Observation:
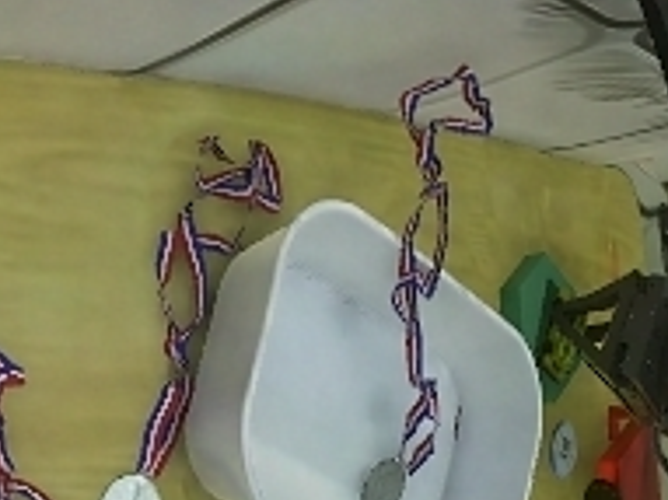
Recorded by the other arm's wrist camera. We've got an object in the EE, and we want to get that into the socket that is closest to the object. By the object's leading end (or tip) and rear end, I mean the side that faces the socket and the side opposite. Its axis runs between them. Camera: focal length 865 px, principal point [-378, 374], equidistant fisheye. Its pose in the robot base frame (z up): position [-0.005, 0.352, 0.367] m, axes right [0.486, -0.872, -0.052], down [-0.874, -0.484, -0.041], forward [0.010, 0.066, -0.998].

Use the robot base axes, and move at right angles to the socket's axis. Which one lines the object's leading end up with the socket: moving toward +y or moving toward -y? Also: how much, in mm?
Hard to tell from this view: somewhere between 5 mm -y and 10 mm +y. I'd look again from closer, or from another side.
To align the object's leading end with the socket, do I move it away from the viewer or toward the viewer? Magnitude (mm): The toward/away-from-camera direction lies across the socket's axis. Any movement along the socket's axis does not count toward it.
Hard to tell from this view: probably between 8 mm toward and 15 mm away. I'd look again from closer, or from another side.
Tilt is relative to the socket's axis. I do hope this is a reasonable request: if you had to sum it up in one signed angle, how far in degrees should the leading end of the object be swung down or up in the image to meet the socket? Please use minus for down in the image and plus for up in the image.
-9°
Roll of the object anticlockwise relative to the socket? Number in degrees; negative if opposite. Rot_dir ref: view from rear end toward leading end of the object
6
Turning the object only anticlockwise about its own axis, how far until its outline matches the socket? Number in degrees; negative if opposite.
-6
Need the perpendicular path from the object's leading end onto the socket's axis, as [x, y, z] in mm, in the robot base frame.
[6.3, 0.7, 0.0]
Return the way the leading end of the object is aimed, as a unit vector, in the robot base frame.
[0.13, 0.09, -0.99]
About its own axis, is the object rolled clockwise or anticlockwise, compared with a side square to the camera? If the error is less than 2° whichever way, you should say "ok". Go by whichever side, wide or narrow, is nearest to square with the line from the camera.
Clockwise
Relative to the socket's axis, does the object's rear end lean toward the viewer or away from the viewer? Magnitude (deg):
0°
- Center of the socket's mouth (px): [552, 327]
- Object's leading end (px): [556, 335]
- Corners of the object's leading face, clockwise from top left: [555, 284], [574, 307], [555, 385], [536, 364]
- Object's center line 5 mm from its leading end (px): [561, 335]
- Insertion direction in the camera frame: [0.05, 0.04, 1.00]
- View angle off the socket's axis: 59°
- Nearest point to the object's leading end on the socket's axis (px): [557, 326]
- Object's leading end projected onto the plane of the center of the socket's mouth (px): [551, 335]
